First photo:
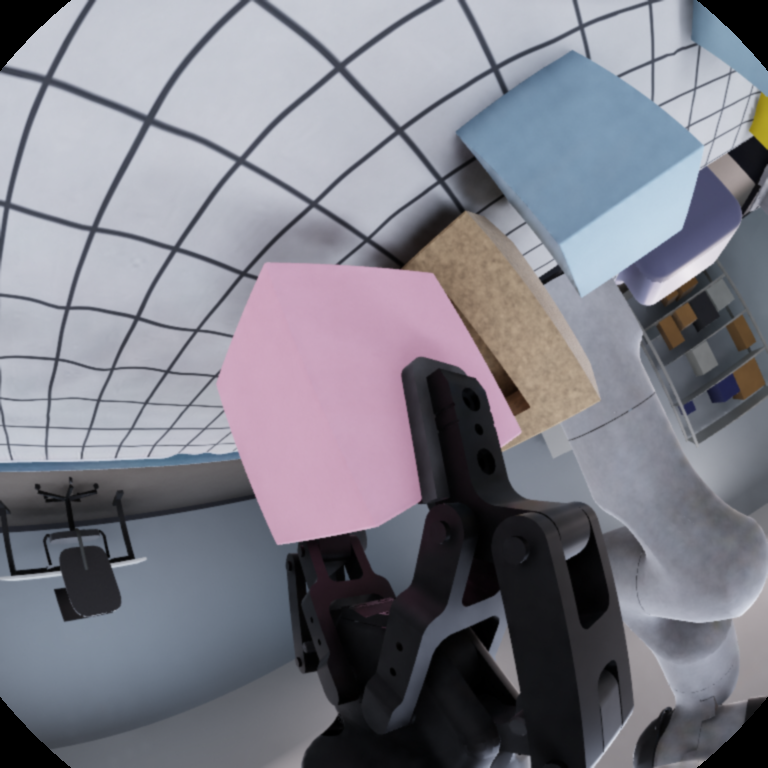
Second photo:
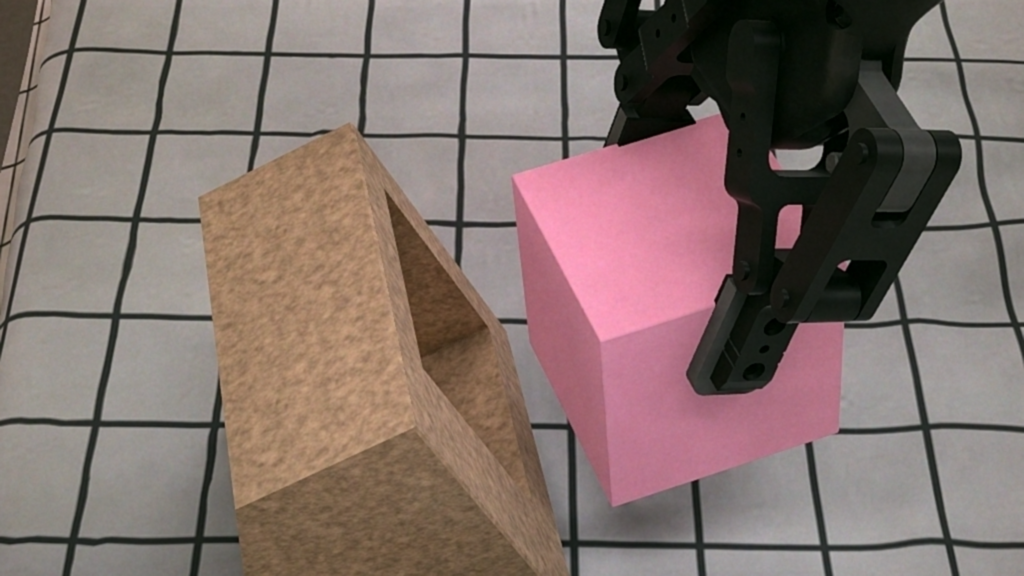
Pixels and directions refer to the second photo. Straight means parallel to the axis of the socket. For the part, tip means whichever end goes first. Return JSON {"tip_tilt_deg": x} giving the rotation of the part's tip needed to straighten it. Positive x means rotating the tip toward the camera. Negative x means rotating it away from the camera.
{"tip_tilt_deg": -21.1}

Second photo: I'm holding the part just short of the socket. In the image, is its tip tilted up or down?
Up

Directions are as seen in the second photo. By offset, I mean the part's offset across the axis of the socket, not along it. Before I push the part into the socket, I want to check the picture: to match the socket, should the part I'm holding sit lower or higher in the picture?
higher
